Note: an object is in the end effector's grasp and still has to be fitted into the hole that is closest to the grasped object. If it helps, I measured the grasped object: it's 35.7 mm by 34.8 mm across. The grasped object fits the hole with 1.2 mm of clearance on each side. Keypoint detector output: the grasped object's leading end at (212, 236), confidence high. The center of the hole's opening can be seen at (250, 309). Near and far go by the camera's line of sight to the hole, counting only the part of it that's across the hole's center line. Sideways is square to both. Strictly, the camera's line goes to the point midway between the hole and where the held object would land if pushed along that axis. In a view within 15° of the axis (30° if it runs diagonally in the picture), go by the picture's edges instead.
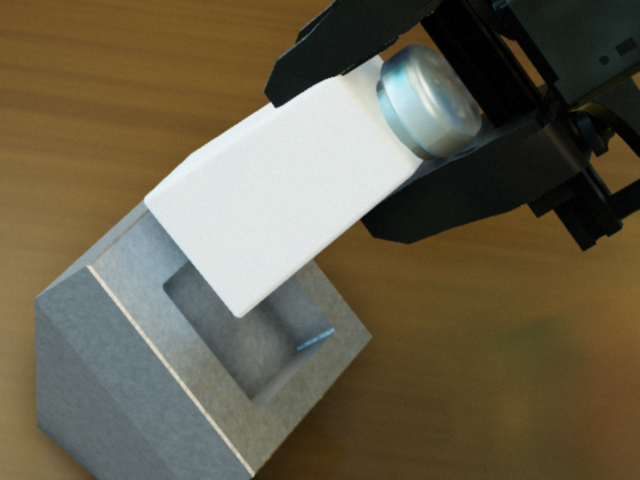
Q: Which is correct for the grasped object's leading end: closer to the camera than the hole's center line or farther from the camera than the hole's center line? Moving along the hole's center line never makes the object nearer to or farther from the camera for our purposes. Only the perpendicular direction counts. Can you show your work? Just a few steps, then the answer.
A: Leading end at (212, 236), hole at (250, 309)
Gap along the axis ≈ 7.7 mm
Pushed straight in, it lands at (192, 248)
Its miss has a component of 19.4 px closer to the camera
Scale that way ≈ 2.98 px/mm
Offset = 19.4 / 2.98 = 6.5 mm
Answer: Closer
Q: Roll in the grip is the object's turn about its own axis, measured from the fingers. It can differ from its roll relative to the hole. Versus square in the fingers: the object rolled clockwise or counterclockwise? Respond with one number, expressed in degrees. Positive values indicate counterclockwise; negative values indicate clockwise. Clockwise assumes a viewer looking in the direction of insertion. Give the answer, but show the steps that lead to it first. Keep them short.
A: Across its leading end, its midline runs from (164, 175) to (260, 295)
Square in the fingers, that would run from (163, 176) to (260, 294)
So it's rolled about 2° clockwise
Answer: -2
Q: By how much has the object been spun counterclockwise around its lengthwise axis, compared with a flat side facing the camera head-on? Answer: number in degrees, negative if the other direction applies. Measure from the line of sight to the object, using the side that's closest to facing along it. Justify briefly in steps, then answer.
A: Across its leading end, its midline runs from (164, 175) to (260, 295)
Square to the camera, that would run from (167, 173) to (257, 298)
So it's rolled about 7° counterclockwise
Answer: 7
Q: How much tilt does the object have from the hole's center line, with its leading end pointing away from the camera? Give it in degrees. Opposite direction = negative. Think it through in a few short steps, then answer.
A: If it were straight, the object would be seen about 46° from end-on
It's seen about 64° from end-on
Its rear end leans 64 - 46 = 18° farther from the camera, so its leading end points closer to the camera
Answer: -18
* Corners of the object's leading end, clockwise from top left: (187, 151), (280, 268), (239, 324), (140, 201)
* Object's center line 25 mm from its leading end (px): (292, 178)
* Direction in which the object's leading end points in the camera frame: [-0.75, 0.52, 0.41]
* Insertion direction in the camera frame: [-0.65, 0.38, 0.67]
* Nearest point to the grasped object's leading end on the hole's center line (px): (271, 297)
